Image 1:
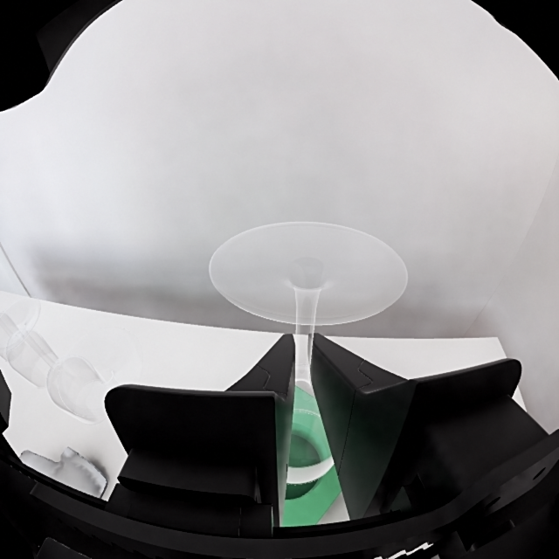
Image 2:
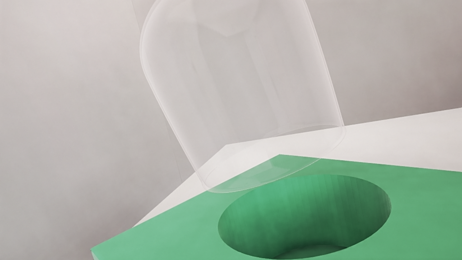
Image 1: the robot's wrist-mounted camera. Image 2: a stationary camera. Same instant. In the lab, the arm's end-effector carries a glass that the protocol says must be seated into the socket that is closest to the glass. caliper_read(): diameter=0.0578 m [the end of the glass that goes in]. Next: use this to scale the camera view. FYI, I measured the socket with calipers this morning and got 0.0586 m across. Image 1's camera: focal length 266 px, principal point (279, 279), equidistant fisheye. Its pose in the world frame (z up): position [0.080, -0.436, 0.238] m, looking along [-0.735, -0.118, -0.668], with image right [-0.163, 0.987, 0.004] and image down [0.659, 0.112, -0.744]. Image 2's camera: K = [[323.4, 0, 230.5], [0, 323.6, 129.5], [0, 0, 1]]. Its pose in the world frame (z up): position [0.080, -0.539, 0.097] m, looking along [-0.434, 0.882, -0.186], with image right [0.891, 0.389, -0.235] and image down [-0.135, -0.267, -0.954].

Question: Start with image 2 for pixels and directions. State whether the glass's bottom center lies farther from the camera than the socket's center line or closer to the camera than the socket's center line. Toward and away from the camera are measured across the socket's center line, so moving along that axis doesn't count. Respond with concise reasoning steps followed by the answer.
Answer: Bottom at (271, 155), socket at (298, 207)
Gap along the axis ≈ 18.5 mm
Pushed straight in, it lands at (282, 201)
Its miss has a component of 8.5 px farther from the camera
Scale that way ≈ 1.23 px/mm
Offset = 8.5 / 1.23 = 6.9 mm
Final answer: Farther
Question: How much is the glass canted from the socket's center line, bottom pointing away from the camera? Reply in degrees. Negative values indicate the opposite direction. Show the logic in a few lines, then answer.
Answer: If it were straight, the glass would be seen about 73° from end-on
It's seen about 75° from end-on
Its back end leans 75 - 73 = 2° farther from the camera, so its bottom points closer to the camera
Final answer: -2
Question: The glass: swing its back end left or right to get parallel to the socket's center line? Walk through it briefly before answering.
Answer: Bottom at (271, 155)
50 mm back along its center line: (217, 23)
If it were straight, that would be at (239, 14)
The difference has a component of 24.3 px left
At about 2.97 px/mm, that's 24.3 / 2.97 = 8.2 mm
Its back end leans asin(8.2 / 50) = 9° that way, so its bottom points right
Final answer: Right
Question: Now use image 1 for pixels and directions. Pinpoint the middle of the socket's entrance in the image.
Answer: (285, 459)
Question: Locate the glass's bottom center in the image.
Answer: (295, 445)
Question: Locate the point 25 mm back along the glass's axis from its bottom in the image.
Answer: (297, 429)
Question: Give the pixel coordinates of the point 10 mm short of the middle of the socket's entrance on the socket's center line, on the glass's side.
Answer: (285, 457)
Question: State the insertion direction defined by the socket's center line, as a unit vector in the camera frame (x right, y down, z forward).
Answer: [0.00, 0.74, 0.67]
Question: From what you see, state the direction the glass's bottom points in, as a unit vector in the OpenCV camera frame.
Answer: [0.00, 0.84, 0.54]
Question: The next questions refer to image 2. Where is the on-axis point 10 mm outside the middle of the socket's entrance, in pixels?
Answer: (293, 181)
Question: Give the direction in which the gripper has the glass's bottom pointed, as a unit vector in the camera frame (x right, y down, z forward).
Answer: [0.39, 0.91, 0.14]
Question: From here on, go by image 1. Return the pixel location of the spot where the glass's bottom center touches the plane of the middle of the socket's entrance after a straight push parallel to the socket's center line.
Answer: (293, 451)
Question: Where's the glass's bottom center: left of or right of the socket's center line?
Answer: Right
